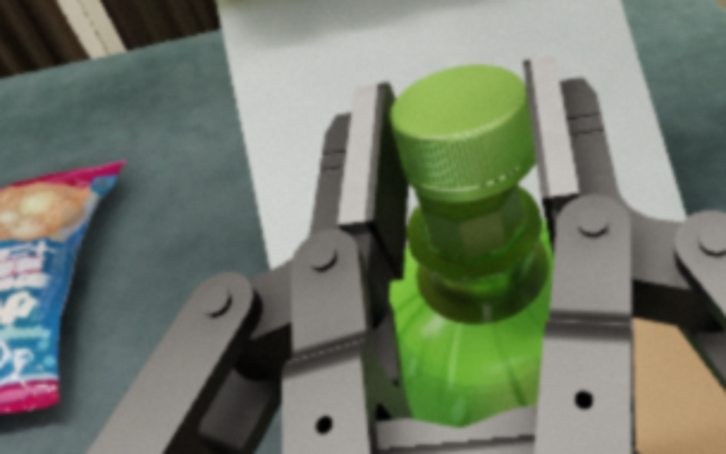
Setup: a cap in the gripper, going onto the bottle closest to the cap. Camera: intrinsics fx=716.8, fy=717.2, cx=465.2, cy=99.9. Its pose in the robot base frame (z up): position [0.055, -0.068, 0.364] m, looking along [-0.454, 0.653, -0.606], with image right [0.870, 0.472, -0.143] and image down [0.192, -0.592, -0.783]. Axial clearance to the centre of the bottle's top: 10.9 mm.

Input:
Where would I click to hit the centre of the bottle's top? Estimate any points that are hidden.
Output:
(465, 183)
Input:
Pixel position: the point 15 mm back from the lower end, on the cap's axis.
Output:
(457, 100)
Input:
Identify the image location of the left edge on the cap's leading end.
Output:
(404, 173)
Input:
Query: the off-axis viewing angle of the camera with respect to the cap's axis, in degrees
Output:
55 degrees
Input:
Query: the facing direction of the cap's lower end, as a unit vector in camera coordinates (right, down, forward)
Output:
[0.20, 0.84, 0.51]
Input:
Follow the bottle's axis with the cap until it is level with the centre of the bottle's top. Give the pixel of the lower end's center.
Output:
(478, 192)
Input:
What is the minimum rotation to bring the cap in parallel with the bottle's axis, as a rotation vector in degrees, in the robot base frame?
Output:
[4, 6, 0]
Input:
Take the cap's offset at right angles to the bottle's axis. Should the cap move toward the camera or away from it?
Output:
away
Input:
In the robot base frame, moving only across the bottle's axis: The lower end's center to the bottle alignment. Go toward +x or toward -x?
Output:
-x
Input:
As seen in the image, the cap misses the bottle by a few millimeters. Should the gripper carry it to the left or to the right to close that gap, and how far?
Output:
To the left, 3 mm
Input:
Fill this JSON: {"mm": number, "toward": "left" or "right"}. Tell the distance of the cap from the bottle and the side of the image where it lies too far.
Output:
{"mm": 3, "toward": "right"}
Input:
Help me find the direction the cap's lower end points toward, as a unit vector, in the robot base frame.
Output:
[0.10, -0.07, -0.99]
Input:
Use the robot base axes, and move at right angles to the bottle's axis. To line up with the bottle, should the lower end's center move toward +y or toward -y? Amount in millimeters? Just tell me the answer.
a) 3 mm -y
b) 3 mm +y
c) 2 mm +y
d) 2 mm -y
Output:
c
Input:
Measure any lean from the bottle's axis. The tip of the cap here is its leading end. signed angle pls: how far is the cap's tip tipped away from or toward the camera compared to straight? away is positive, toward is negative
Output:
-7°
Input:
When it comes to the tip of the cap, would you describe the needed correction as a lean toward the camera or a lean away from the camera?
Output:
Away
